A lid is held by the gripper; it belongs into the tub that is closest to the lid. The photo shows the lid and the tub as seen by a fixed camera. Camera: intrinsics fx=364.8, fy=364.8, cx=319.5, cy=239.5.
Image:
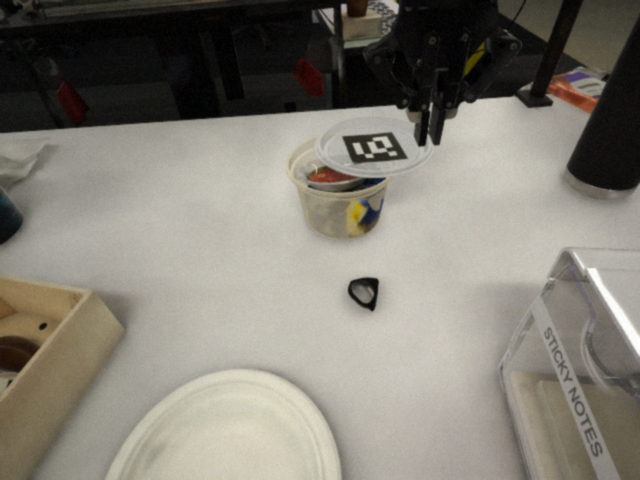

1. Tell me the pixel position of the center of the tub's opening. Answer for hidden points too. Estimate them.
(341,160)
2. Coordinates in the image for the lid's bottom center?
(373,149)
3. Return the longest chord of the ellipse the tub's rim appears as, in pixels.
106 px
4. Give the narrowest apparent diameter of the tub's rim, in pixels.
58 px
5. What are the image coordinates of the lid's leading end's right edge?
(424,149)
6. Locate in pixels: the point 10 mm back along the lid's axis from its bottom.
(373,141)
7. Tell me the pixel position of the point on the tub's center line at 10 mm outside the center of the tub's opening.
(341,151)
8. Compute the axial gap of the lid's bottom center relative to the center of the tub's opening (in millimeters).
4 mm
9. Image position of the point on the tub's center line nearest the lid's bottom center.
(341,157)
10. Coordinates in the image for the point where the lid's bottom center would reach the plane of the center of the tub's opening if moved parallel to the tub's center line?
(372,152)
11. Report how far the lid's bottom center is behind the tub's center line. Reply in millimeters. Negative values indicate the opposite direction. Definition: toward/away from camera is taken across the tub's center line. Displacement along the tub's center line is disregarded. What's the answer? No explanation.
+14
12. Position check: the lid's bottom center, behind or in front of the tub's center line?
behind
